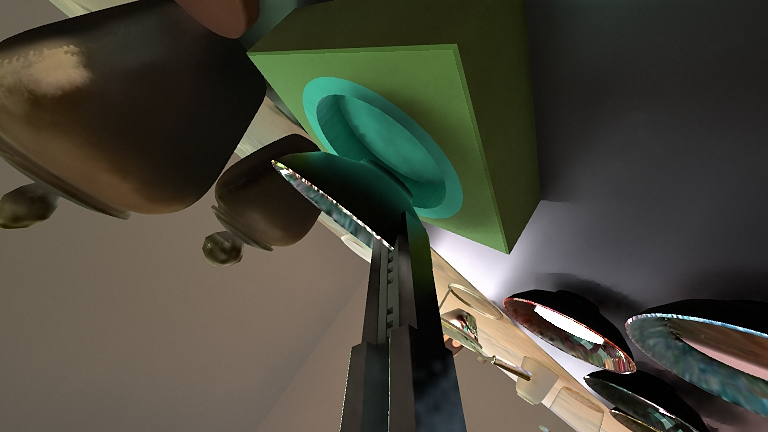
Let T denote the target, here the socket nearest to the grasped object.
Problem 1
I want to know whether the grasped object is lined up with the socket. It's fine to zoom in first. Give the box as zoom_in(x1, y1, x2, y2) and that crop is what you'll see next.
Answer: zoom_in(240, 30, 540, 330)
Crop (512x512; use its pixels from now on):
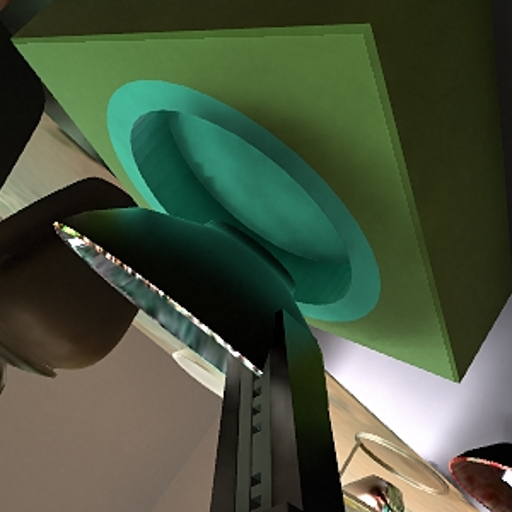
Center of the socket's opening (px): (236, 220)
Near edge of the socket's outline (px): (274, 162)
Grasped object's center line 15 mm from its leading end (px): (217, 300)
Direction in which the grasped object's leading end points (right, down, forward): [0.61, -0.78, 0.16]
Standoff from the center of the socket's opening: 7 mm
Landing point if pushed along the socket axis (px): (266, 237)
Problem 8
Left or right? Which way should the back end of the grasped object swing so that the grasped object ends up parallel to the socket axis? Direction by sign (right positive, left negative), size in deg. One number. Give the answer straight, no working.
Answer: 1
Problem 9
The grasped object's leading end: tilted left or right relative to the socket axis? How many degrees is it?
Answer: 1° right
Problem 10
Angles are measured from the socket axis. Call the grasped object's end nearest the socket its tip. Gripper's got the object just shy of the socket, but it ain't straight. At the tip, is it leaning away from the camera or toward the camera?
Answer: Toward
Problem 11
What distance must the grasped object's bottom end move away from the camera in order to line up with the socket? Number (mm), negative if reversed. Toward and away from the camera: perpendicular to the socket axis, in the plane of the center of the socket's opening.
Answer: 4
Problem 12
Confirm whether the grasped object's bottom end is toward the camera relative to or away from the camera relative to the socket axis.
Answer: Toward
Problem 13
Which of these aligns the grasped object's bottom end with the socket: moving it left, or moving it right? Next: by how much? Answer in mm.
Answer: 9 mm left
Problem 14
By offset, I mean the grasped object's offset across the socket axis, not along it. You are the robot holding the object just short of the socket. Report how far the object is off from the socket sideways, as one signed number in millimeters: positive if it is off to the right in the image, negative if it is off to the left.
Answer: +9 mm
